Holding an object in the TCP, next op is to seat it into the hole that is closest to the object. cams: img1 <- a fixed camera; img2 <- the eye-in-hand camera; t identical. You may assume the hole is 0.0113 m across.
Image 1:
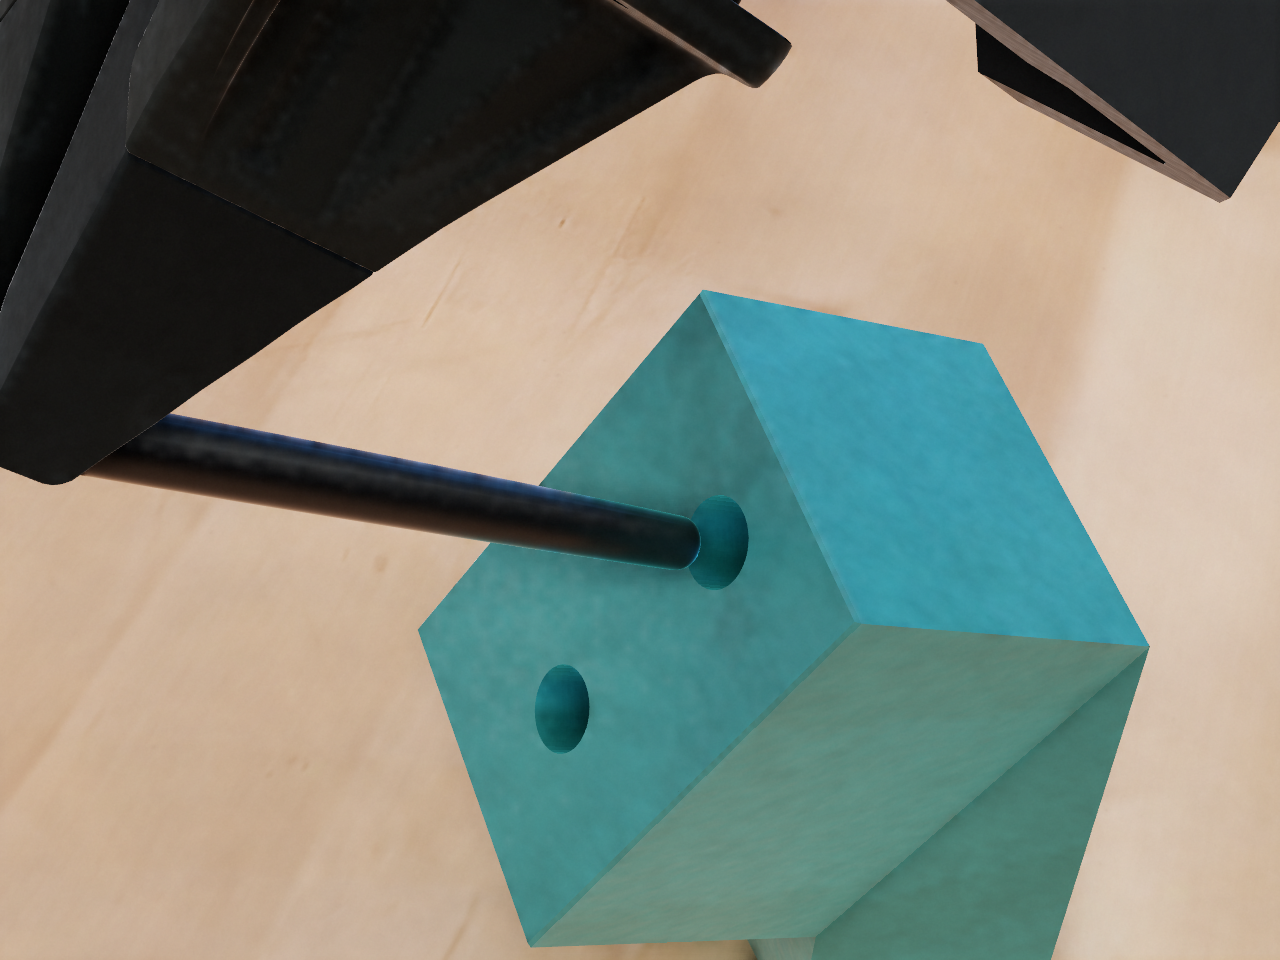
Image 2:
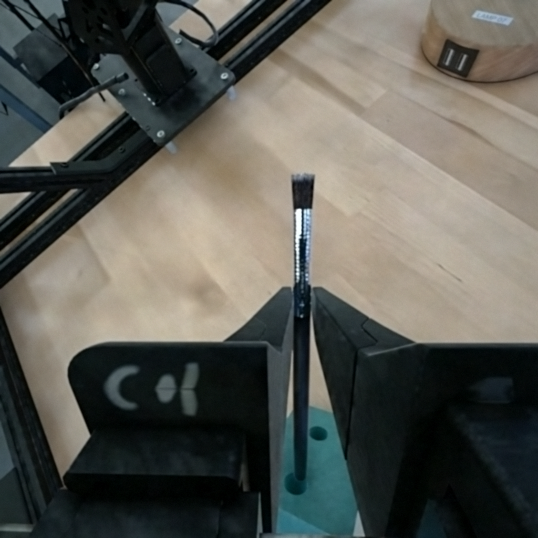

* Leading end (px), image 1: (688, 544)
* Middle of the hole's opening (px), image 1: (716, 542)
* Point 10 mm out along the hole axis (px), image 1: (651, 535)
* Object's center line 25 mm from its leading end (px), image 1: (525, 516)
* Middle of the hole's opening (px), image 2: (295, 483)
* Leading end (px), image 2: (300, 476)
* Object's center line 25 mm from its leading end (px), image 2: (300, 432)
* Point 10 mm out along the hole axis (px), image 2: (295, 464)
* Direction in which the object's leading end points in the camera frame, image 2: [0.02, 0.98, 0.22]
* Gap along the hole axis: 2.0 mm
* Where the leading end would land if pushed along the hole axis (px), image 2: (300, 480)
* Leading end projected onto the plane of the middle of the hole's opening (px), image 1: (700, 546)

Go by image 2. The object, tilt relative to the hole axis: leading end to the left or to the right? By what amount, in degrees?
0°

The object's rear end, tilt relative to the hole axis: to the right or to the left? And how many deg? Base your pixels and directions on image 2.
0°

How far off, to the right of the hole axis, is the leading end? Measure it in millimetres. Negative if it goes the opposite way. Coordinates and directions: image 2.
+2.1

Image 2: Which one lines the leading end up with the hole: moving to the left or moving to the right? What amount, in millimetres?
2.1 mm left

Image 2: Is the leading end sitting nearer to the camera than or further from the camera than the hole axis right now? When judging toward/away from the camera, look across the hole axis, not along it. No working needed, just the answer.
Further

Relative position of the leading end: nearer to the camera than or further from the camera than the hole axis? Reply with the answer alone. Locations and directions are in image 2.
Further

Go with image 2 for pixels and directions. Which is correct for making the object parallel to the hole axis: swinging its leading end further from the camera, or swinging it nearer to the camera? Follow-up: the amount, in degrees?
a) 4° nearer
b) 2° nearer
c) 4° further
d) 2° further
a

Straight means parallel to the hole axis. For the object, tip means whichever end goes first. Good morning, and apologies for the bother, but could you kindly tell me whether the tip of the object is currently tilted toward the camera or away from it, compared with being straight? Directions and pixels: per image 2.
Away

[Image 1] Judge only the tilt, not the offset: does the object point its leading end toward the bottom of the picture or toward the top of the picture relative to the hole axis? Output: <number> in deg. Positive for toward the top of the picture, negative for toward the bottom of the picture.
-3

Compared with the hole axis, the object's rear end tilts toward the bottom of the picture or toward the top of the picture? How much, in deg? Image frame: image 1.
3° up
